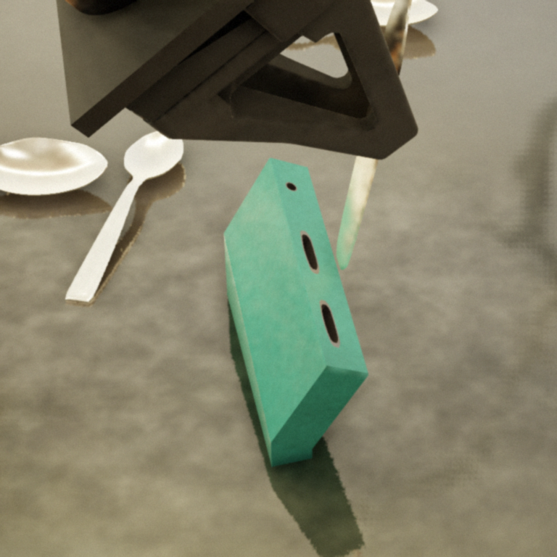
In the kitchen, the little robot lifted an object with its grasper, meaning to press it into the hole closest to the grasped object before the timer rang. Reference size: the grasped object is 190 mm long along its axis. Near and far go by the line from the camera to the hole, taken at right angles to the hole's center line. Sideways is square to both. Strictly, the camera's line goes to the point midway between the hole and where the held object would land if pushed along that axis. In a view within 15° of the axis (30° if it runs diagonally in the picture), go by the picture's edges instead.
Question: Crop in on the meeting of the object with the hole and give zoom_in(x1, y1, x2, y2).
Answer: zoom_in(240, 130, 470, 360)
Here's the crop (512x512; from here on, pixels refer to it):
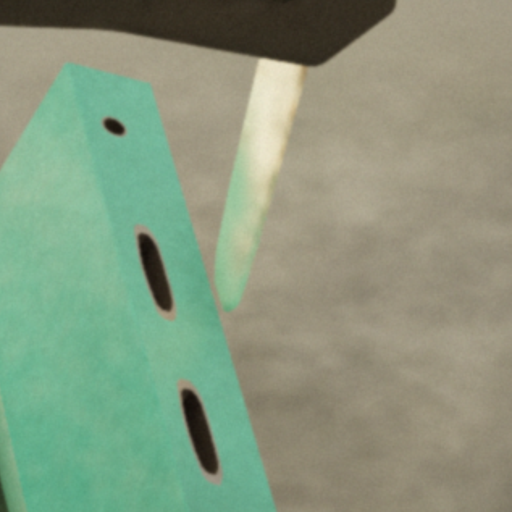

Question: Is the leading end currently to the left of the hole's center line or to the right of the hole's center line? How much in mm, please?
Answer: right, 10 mm

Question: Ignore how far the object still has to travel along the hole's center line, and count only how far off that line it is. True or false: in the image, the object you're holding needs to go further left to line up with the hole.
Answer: True

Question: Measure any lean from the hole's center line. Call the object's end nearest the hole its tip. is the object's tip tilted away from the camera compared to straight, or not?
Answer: yes

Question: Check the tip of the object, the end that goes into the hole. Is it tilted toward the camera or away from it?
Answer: Away from it

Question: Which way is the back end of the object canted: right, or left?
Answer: It's canted left.
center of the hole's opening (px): [154, 271]
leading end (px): [221, 298]
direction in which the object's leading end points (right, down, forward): [-0.18, 0.73, 0.66]
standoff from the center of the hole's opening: 3 mm
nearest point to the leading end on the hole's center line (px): [163, 258]
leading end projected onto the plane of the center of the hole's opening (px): [211, 312]
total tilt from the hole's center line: 16°
